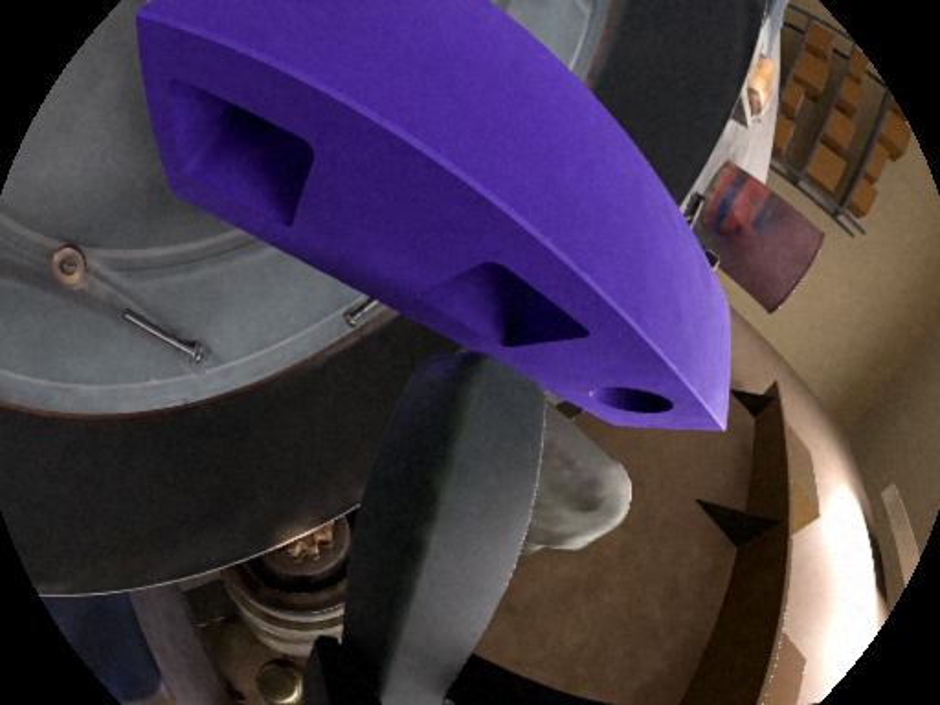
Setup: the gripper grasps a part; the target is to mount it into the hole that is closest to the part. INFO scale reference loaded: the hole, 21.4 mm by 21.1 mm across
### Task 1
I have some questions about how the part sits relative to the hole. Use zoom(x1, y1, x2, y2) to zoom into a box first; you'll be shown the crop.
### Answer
zoom(190, 120, 760, 690)
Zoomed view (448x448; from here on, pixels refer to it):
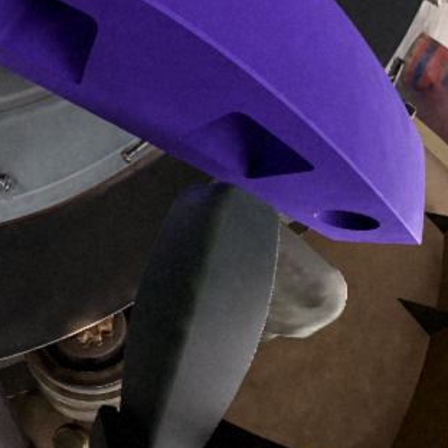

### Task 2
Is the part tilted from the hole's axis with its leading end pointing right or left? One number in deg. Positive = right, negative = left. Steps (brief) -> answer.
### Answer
Leading end at [232, 193]
50 mm back along its center line: [168, 408]
If it were straight, that would be at [165, 404]
The difference has a component of 3.4 px right
At about 4.67 px/mm, that's 3.4 / 4.67 = 0.7 mm
Its rear end leans asin(0.7 / 50) = 1° that way, so its leading end points left
Answer: -1

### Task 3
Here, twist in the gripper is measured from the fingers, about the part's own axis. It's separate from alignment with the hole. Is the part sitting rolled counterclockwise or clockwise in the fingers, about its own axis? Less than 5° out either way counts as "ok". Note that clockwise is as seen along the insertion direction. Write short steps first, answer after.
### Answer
Across its leading end, its midline runs from [205, 178] to [255, 205]
Square in the fingers, that would run from [203, 178] to [256, 205]
So it's rolled about 3° clockwise
Answer: ok

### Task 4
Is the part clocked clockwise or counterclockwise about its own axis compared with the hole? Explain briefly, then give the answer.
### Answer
Across its leading end, its midline runs from [205, 178] to [255, 205]
Matched to the hole, that would run from [203, 178] to [256, 205]
So it's rolled about 3° clockwise
Answer: Clockwise

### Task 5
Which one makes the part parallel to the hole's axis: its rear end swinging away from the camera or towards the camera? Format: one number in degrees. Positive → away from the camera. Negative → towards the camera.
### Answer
1

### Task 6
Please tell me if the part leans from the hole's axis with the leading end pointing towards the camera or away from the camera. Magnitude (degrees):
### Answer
1° away

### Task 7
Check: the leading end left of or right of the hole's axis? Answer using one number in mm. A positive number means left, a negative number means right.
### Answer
0.1

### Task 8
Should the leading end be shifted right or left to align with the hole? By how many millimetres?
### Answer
0.1 mm right

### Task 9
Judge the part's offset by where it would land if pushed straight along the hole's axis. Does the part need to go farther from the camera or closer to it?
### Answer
Closer to the camera, by 6.9 mm.

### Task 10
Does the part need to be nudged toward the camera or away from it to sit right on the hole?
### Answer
Toward it
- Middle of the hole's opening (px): [244, 152]
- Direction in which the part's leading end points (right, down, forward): [0.27, -0.91, 0.31]
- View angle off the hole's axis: 66°

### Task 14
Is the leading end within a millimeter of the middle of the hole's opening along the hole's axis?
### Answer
No
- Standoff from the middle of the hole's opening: 6.8 mm
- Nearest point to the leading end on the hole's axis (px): [235, 184]
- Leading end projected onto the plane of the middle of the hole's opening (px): [240, 165]
